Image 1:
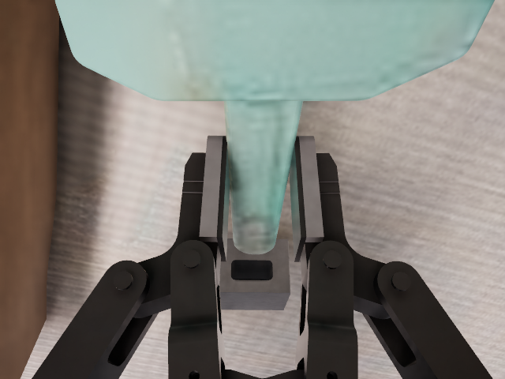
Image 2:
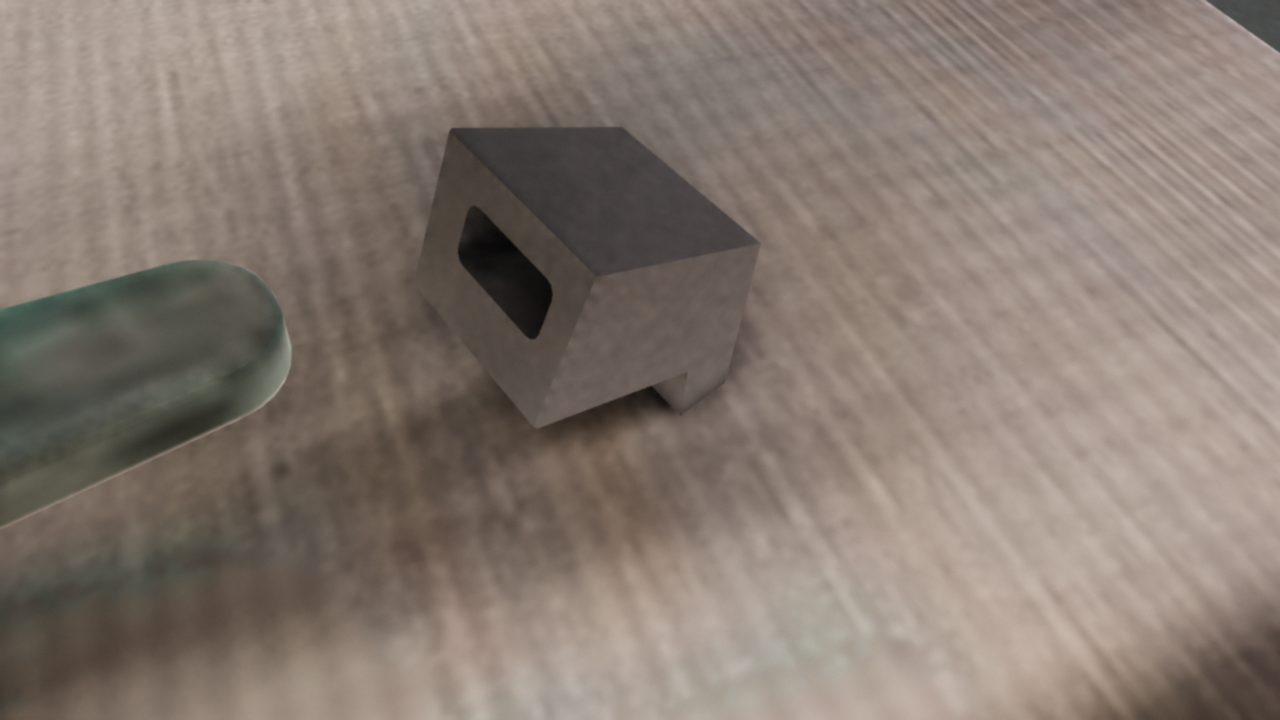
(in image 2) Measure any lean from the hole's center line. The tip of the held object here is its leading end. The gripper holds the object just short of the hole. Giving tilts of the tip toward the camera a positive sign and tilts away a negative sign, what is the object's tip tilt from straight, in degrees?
+10°
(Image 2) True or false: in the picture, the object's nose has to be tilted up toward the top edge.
False
